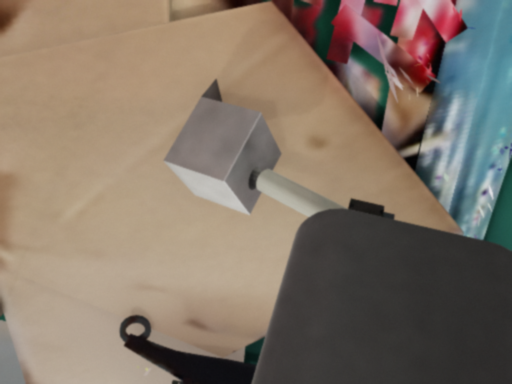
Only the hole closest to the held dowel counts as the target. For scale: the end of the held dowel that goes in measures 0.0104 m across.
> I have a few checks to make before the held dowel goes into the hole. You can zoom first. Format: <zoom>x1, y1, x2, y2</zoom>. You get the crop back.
<zoom>190, 80, 340, 230</zoom>
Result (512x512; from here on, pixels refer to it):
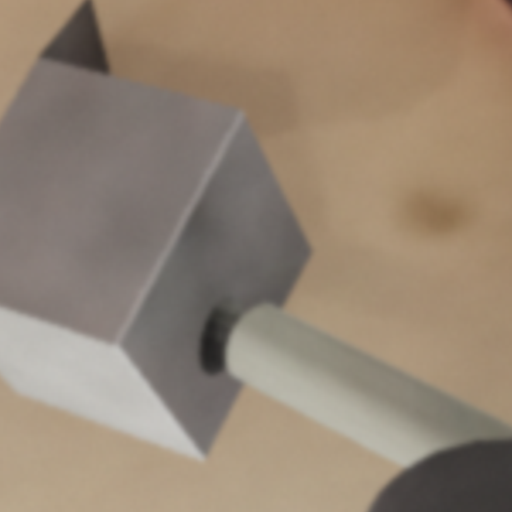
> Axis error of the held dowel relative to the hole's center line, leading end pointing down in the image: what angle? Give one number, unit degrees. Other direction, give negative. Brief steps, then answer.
Leading end at [245, 336]
20 mm back along its center line: [372, 402]
If it were straight, that would be at [381, 381]
The difference has a component of 23.2 px down in the image
At about 7.96 px/mm, that's 23.2 / 7.96 = 2.9 mm
Its back end leans asin(2.9 / 20) = 8° that way, so its leading end points up in the image
Final answer: -8
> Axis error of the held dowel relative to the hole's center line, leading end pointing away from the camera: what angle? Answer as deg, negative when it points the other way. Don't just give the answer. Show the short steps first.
Leading end at [245, 336]
20 mm back along its center line: [372, 402]
If it were straight, that would be at [381, 381]
The difference has a component of 0.0 px away from the camera
At about 2.92 px/mm, that's 0.0 / 2.92 = 0.0 mm
Its back end leans asin(0.0 / 20) = 0° that way
Final answer: 0
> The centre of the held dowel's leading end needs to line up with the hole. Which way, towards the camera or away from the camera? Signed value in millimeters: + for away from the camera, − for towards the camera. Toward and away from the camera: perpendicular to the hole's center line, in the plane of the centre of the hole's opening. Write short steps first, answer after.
Leading end at [245, 336], hole at [222, 335]
Gap along the axis ≈ 5.8 mm
Pushed straight in, it lands at [208, 324]
Its miss has a component of 16.4 px towards the camera
Scale that way ≈ 3.42 px/mm
Offset = 16.4 / 3.42 = 4.8 mm
Final answer: 4.8
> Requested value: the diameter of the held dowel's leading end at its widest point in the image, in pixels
81
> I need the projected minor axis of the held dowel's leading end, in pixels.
35
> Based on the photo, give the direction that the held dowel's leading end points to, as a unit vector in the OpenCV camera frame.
[-0.79, -0.43, 0.43]
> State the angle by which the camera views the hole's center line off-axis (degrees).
63
